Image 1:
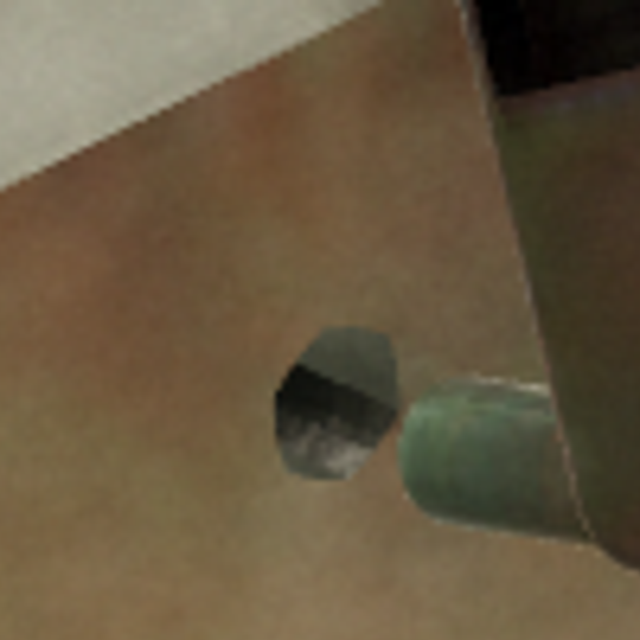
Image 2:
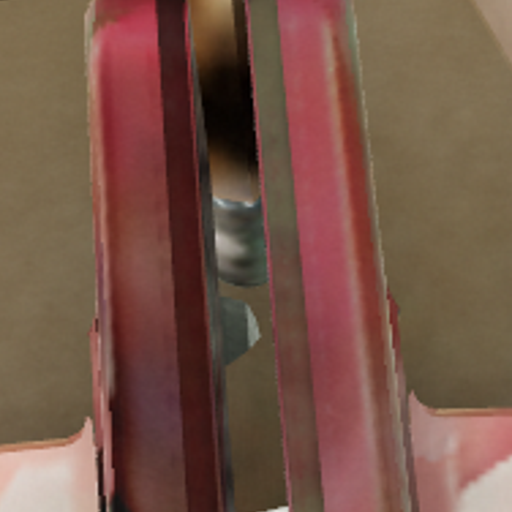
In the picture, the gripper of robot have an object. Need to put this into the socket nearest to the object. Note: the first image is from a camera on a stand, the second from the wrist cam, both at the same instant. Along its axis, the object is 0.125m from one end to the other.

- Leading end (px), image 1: [445, 448]
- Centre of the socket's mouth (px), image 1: [337, 403]
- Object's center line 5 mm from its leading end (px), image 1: [518, 460]
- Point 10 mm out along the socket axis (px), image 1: [478, 466]
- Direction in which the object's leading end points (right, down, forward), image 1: [-0.65, -0.14, 0.75]
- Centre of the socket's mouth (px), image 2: [213, 329]
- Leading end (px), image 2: [247, 254]
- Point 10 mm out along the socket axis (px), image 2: [205, 251]
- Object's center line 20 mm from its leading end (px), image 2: [230, 107]
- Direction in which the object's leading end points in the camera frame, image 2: [0.12, 0.60, 0.79]
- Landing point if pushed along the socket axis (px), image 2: [254, 346]
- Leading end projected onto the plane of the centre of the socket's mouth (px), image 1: [282, 375]
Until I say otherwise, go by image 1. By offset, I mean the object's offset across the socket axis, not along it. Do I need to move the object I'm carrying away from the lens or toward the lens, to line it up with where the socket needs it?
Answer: I need to move it away from the lens.
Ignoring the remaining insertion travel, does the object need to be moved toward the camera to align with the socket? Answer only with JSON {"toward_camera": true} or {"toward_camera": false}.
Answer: {"toward_camera": false}
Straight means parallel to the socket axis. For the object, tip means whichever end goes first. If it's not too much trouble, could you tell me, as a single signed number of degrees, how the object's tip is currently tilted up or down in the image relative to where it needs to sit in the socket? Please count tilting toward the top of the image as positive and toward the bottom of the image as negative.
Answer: -10°
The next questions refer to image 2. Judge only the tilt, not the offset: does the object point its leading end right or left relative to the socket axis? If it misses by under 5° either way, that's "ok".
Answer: ok
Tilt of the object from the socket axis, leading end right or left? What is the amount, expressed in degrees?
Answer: 1° right
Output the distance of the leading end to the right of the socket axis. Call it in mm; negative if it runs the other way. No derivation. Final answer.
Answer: +3.3
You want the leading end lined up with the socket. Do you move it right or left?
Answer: Left
